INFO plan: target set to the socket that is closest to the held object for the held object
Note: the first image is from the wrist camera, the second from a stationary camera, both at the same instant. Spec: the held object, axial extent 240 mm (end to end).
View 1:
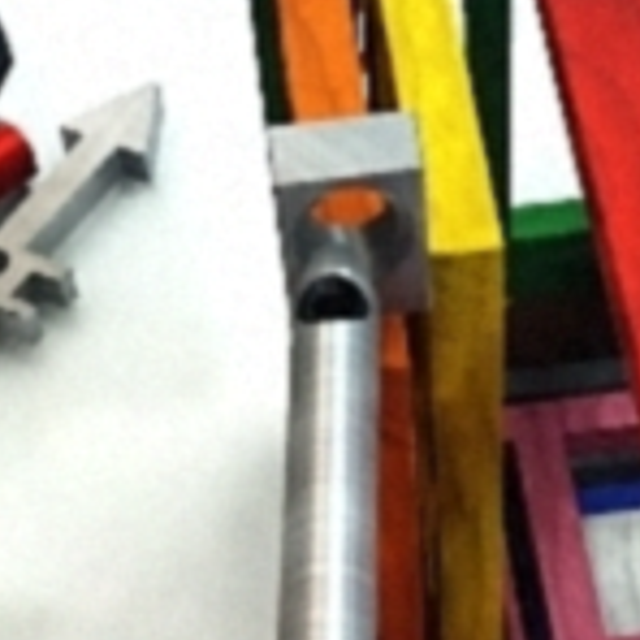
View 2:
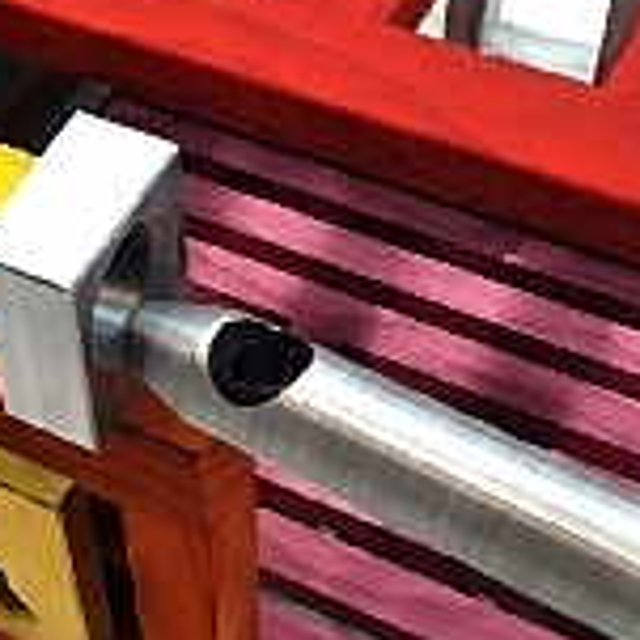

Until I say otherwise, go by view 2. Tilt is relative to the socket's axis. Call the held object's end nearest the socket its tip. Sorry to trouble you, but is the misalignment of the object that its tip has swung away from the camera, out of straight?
Yes
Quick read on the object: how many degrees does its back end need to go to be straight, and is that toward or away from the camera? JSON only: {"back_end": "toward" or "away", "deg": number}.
{"back_end": "away", "deg": 5.6}
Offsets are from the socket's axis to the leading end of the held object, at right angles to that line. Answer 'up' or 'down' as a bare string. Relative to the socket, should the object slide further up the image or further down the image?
up
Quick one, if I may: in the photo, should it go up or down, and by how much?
Up, 2.4 mm
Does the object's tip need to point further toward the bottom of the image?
Yes
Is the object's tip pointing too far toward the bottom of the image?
No
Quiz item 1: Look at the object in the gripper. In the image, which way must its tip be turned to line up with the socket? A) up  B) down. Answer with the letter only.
B
